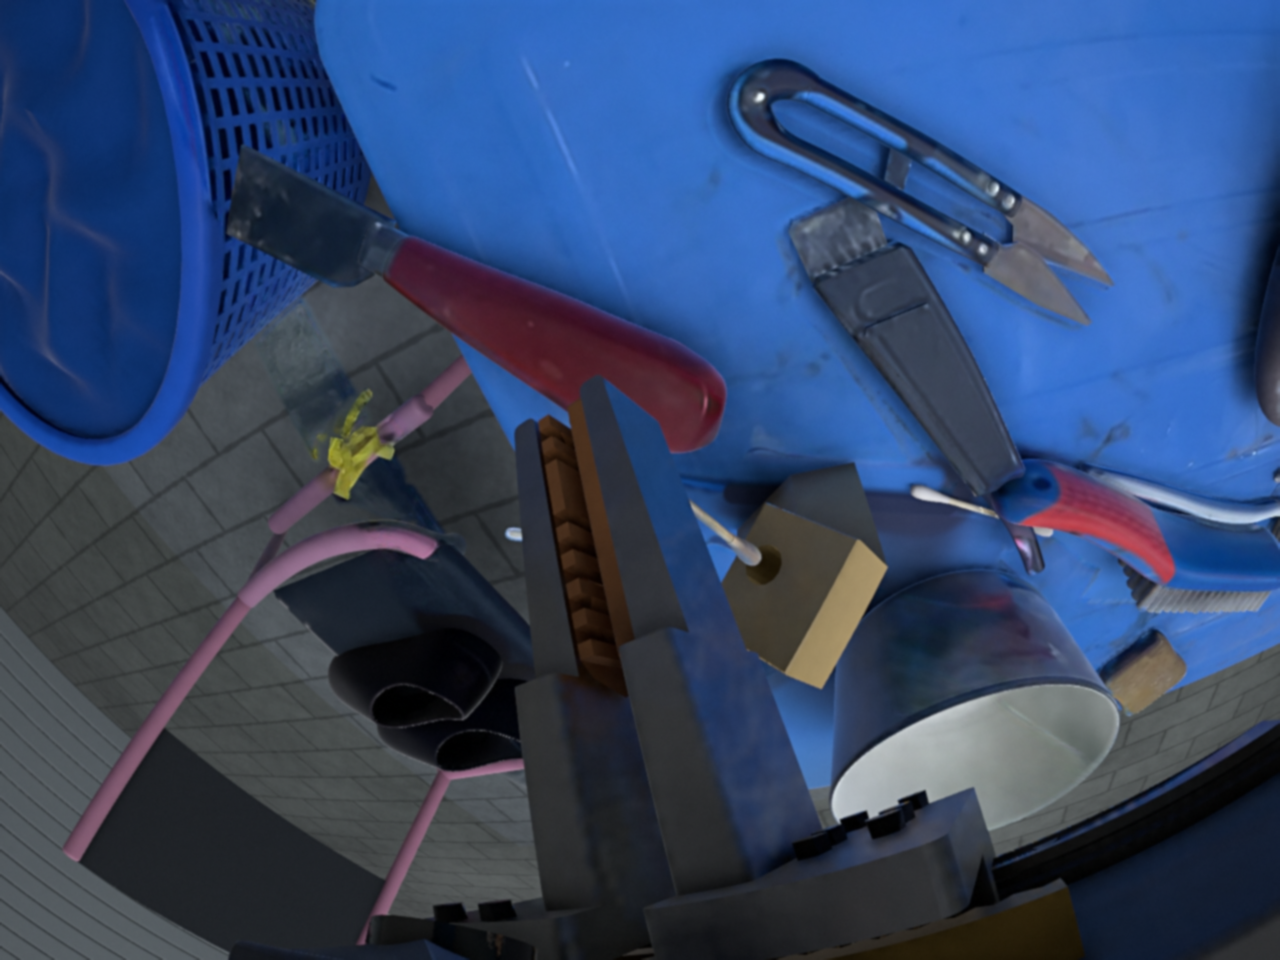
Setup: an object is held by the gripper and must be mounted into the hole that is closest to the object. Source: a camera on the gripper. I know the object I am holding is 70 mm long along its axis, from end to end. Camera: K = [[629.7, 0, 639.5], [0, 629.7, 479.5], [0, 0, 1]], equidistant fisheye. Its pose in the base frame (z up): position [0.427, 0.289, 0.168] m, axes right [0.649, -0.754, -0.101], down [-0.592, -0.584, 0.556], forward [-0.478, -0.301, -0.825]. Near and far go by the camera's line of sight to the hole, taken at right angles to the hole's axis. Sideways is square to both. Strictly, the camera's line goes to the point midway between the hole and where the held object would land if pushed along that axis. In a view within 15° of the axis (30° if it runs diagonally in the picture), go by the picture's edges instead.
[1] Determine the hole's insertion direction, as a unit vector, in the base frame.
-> [-0.15, -0.92, -0.35]
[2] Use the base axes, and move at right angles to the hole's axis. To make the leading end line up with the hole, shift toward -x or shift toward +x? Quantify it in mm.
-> -x, 1.3 mm
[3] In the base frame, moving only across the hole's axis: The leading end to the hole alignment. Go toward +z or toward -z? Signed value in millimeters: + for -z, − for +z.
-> 1.8
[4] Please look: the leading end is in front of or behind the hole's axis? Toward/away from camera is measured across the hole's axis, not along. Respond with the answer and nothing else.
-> In front
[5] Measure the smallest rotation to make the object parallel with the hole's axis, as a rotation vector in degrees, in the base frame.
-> [-6, -1, 6]
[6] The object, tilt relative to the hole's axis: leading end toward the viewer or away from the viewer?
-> Away
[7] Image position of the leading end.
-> (755, 559)
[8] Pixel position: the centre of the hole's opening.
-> (763, 564)
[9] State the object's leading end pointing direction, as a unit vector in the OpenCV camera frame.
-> [0.53, 0.41, 0.74]
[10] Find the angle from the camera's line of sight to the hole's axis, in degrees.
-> 37°
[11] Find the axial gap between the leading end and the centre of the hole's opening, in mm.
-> 7.0 mm
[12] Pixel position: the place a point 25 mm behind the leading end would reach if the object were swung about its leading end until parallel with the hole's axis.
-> (694, 518)
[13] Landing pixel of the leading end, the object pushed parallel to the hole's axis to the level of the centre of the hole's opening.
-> (770, 568)
